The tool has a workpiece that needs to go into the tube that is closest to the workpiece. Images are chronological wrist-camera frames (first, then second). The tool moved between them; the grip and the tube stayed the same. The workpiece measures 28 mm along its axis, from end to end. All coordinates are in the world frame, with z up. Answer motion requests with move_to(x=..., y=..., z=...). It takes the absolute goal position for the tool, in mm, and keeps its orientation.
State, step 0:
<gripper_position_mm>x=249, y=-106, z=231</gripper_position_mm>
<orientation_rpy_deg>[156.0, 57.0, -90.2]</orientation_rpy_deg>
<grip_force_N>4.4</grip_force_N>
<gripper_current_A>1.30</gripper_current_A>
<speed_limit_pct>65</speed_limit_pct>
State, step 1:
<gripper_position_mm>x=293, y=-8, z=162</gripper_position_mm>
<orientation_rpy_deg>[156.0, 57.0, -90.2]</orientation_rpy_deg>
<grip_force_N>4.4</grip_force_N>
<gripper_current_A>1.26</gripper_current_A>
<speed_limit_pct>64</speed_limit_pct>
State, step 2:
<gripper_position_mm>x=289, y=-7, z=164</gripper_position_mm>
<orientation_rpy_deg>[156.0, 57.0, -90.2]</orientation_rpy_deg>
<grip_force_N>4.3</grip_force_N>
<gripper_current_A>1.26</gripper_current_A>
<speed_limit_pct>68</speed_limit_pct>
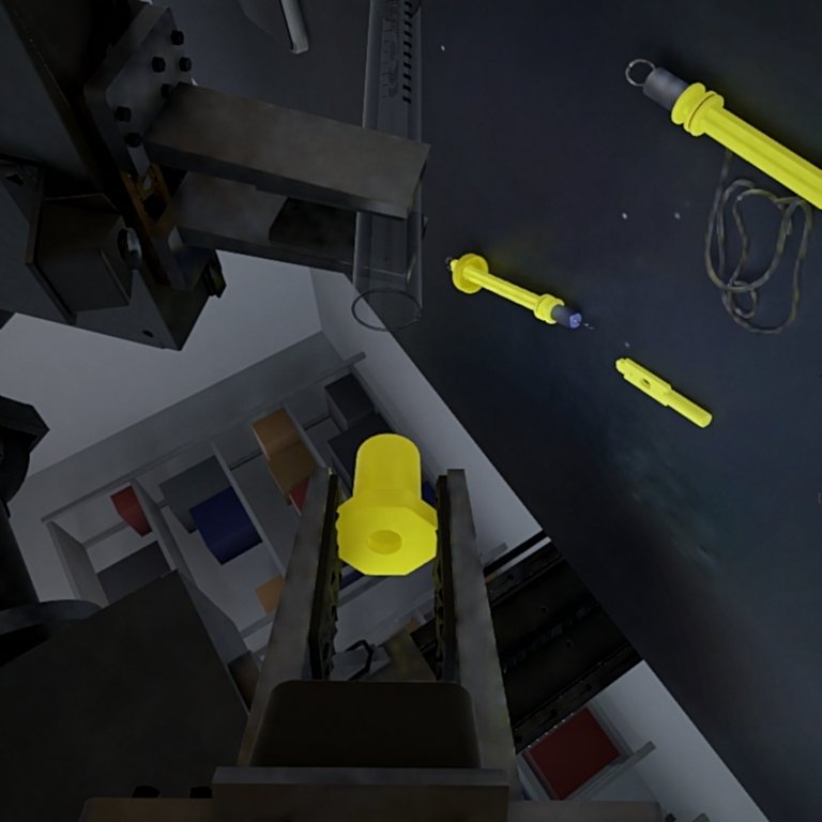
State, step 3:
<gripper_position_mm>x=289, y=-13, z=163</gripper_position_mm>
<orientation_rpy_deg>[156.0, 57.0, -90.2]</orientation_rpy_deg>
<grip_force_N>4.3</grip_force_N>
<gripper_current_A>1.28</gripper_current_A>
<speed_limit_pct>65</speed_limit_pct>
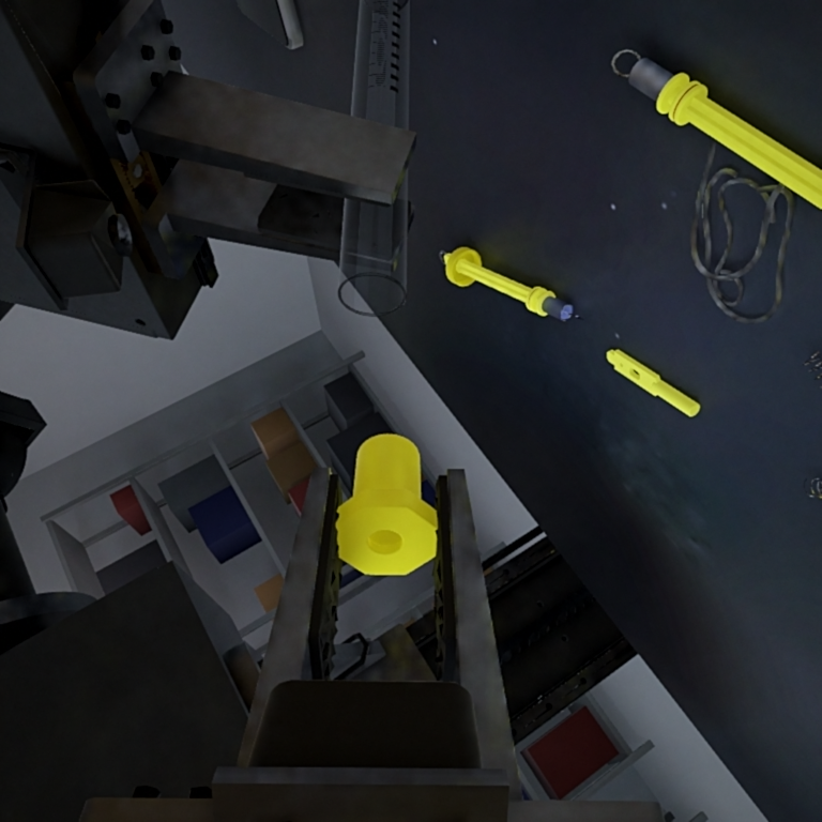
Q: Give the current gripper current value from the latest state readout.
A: 1.28 A
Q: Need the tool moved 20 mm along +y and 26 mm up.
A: move_to(x=289, y=7, z=189)
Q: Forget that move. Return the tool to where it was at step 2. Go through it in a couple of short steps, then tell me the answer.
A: Now at x=289, y=-13, z=163
Move by x=0, y=6, z=1
x: 289 + 0 = 289
y: -13 + 6 = -7
z: 163 + 1 = 164
Answer: move_to(x=289, y=-7, z=164)
